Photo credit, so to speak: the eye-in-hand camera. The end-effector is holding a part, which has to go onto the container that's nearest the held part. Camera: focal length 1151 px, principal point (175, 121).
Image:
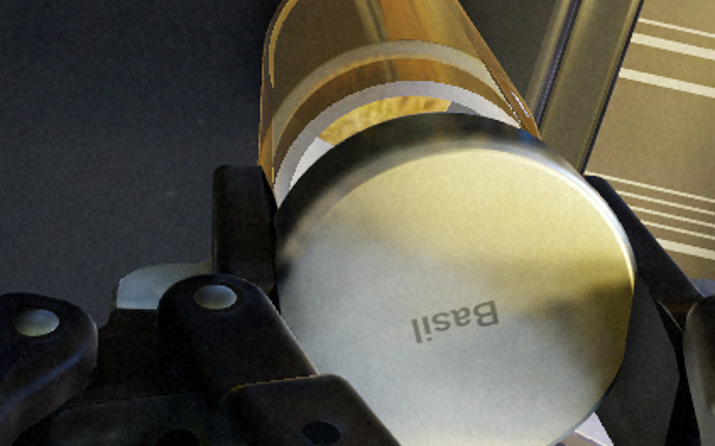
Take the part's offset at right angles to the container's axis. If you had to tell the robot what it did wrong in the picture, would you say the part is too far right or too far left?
I'd say it's too far right.
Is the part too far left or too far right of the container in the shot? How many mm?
Right, 0.7 mm
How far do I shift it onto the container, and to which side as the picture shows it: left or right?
0.7 mm to the left
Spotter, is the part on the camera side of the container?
No
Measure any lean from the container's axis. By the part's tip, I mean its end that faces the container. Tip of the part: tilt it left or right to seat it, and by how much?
Right by 5°
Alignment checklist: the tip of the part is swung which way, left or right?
left
